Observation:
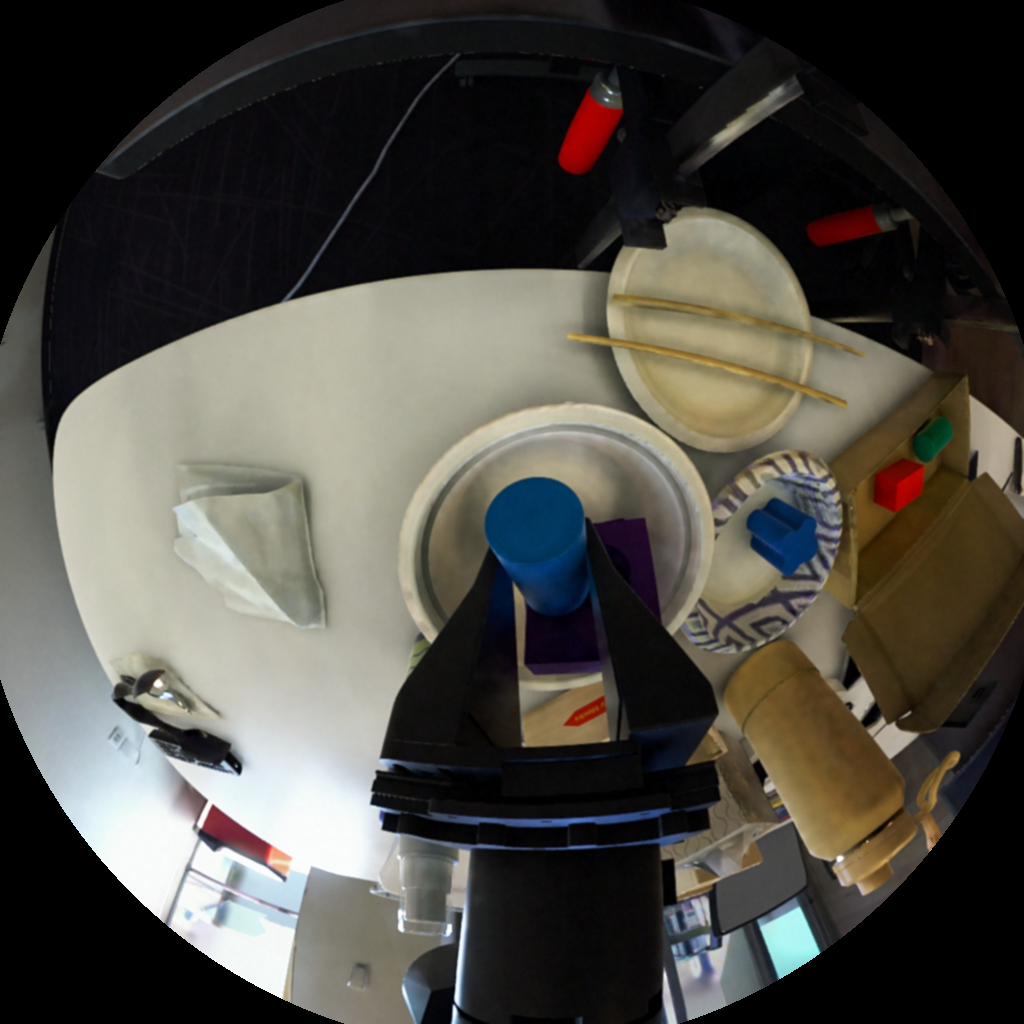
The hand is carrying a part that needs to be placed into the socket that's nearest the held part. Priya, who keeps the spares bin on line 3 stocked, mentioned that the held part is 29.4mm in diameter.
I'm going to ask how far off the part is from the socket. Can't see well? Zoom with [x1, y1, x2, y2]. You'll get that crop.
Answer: [440, 390, 710, 660]
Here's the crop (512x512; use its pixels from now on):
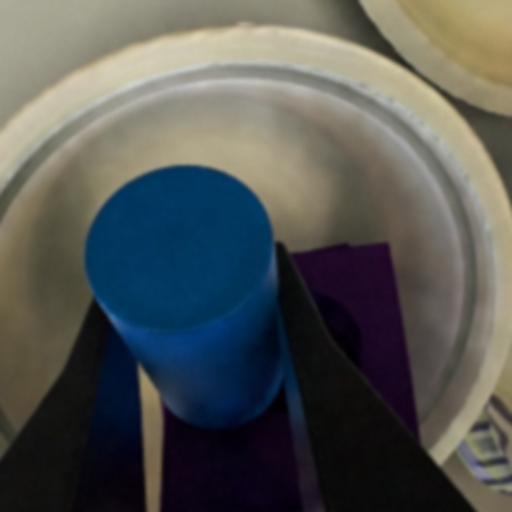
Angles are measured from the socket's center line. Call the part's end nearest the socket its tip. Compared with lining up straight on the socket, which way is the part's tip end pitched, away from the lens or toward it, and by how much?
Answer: Away from the lens, 7°
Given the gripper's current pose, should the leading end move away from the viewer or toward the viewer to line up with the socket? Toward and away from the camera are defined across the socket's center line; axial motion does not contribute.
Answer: Away
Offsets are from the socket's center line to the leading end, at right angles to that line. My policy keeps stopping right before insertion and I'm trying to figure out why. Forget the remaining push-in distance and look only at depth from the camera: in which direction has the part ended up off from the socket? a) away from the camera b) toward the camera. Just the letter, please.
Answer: b
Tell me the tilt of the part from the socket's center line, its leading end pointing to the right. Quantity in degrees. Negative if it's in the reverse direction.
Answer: -1
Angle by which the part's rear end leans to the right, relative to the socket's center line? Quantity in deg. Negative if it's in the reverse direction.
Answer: 1
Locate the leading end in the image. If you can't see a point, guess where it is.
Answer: (219, 367)
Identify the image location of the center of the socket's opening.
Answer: (294, 348)
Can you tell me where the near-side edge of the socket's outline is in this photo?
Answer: (310, 411)
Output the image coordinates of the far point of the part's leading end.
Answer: (207, 309)
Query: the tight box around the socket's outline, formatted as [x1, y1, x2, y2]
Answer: [225, 290, 362, 412]
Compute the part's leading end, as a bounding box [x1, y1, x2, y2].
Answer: [155, 307, 284, 429]
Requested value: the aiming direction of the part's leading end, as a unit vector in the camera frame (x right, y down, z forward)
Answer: [0.21, 0.49, 0.84]
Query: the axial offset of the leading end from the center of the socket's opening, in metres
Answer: 0.0034
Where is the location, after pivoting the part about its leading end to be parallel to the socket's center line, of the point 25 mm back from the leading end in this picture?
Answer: (200, 312)
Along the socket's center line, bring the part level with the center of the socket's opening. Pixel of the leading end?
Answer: (221, 373)
